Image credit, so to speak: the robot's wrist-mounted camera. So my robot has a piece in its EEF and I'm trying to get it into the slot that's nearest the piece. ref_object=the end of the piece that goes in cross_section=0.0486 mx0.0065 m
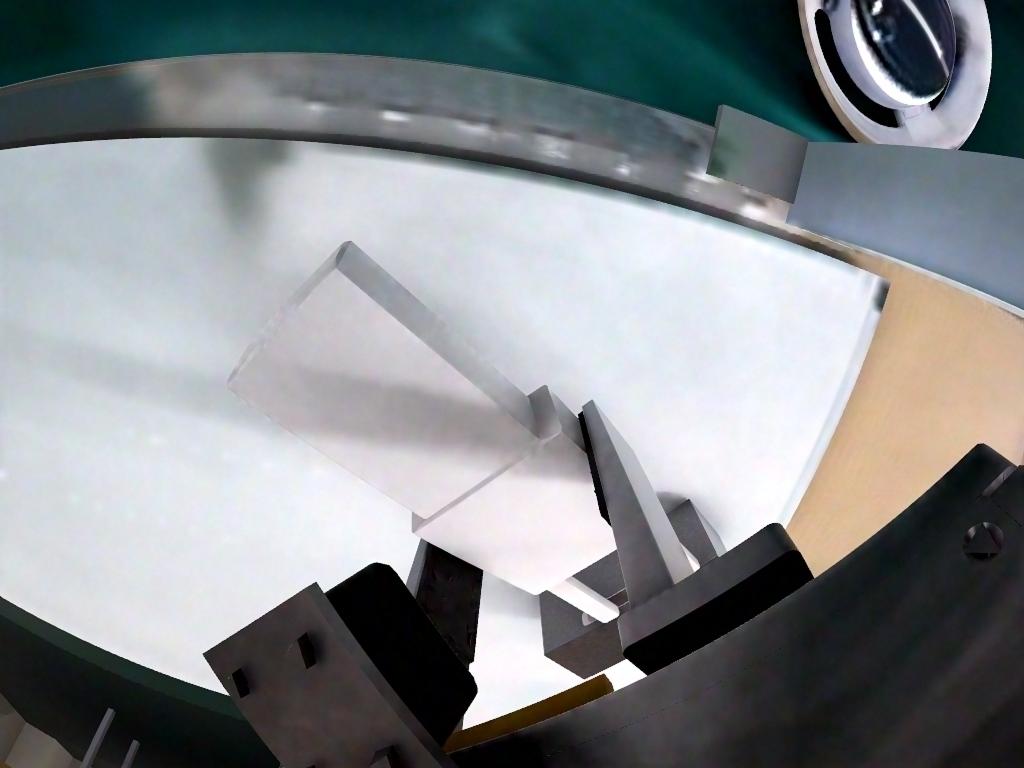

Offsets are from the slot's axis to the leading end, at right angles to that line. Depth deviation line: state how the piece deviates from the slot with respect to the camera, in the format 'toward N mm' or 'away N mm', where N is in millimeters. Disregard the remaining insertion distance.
toward 9.0 mm

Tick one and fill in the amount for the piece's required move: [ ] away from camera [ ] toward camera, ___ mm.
Away from camera, 9.0 mm

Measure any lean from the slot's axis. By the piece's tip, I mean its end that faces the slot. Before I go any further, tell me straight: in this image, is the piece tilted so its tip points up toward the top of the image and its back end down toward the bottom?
Yes

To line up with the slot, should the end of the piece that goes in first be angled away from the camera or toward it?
toward

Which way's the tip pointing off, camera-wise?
Away from the camera.

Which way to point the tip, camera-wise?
Toward the camera.
